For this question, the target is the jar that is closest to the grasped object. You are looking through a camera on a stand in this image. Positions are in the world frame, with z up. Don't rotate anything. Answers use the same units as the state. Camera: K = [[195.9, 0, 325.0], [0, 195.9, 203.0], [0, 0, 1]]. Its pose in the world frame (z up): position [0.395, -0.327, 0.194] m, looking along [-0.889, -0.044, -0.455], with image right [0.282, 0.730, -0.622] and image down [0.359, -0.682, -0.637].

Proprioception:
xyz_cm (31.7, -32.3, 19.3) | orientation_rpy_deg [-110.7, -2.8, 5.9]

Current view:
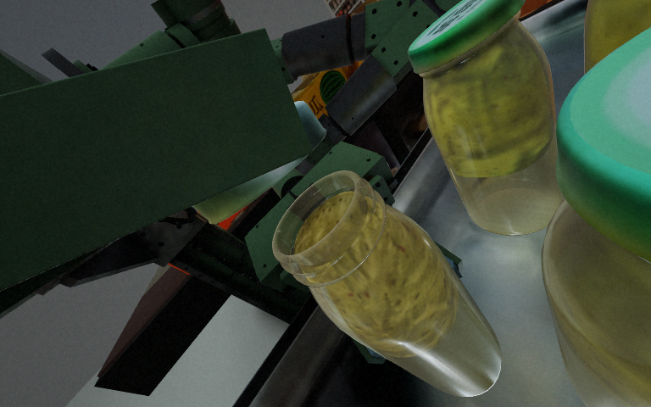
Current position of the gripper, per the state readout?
(31.7, -32.3, 19.3)

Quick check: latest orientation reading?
[-110.7, -2.8, 5.9]

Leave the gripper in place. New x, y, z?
(31.7, -32.3, 19.3)

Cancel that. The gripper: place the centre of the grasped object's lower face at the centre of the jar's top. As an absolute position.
(32.4, -32.1, 17.4)
